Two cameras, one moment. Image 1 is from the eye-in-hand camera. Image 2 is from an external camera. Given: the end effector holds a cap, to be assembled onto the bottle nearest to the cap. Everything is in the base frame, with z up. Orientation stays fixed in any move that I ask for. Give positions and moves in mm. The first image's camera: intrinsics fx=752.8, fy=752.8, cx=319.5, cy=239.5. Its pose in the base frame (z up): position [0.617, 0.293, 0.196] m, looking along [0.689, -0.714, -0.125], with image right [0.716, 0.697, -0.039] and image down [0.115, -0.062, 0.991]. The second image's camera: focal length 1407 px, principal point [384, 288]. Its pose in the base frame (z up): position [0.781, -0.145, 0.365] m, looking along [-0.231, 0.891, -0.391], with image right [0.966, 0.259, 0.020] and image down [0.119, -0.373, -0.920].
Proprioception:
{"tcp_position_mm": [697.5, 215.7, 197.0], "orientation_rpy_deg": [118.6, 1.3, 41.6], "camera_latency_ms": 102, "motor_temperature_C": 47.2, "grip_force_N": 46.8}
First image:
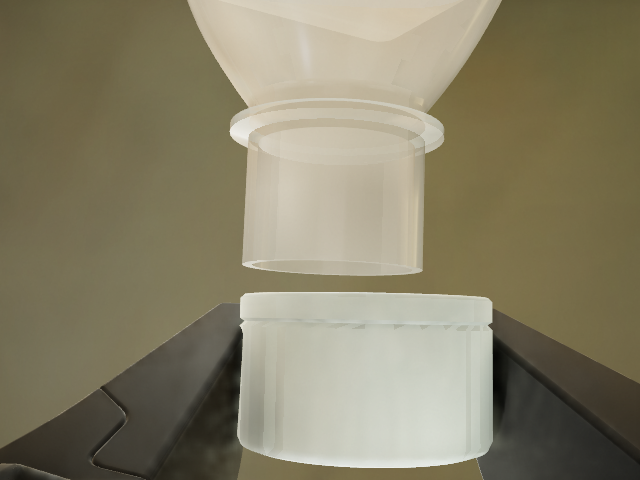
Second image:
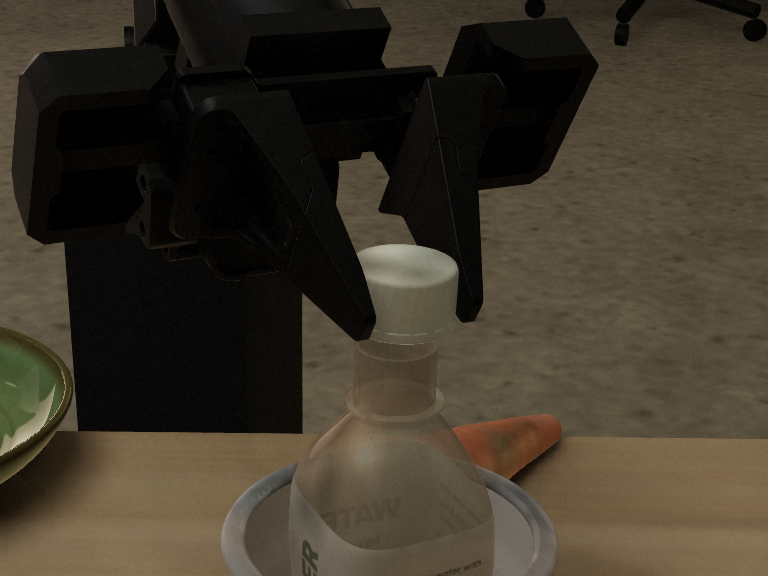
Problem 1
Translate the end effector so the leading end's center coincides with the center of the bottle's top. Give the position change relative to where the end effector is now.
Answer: [0.5, -6.8, -4.0]
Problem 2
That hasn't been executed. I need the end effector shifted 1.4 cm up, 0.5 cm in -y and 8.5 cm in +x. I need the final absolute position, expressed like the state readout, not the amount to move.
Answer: [782.5, 210.7, 211.0]
